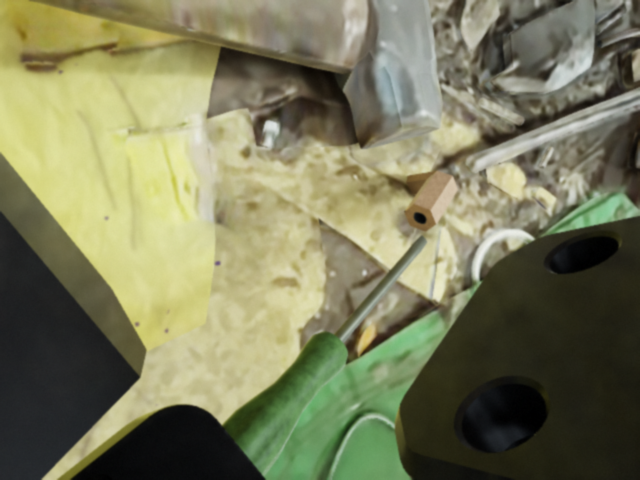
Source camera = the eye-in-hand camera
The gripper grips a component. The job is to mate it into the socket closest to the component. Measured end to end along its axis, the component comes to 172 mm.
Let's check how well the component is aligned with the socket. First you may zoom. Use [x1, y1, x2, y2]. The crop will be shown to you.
[380, 190, 480, 290]
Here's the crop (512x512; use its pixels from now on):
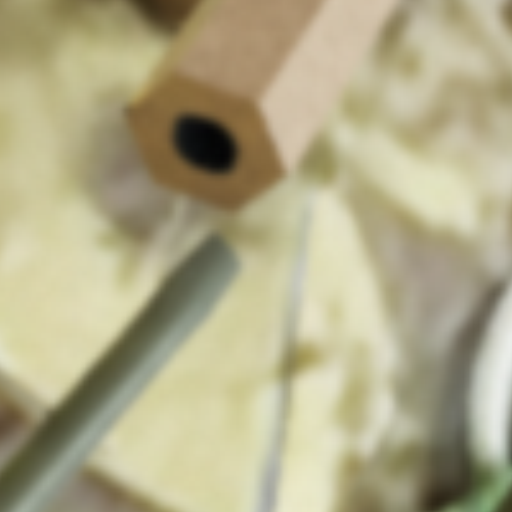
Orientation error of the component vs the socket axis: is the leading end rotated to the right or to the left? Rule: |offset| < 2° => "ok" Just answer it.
Right
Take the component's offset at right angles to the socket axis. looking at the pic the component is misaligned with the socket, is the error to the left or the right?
to the right
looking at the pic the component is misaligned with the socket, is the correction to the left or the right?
to the left
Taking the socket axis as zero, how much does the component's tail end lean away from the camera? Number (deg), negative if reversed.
-1
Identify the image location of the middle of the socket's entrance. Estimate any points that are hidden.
(204, 144)
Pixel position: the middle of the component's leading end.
(228, 249)
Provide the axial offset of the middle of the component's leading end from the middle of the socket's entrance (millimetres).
9.5 mm
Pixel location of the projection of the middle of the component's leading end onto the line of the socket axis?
(164, 206)
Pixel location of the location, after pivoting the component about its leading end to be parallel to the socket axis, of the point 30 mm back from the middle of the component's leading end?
(89, 472)
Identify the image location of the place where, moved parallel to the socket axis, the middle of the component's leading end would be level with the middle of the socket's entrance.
(267, 186)
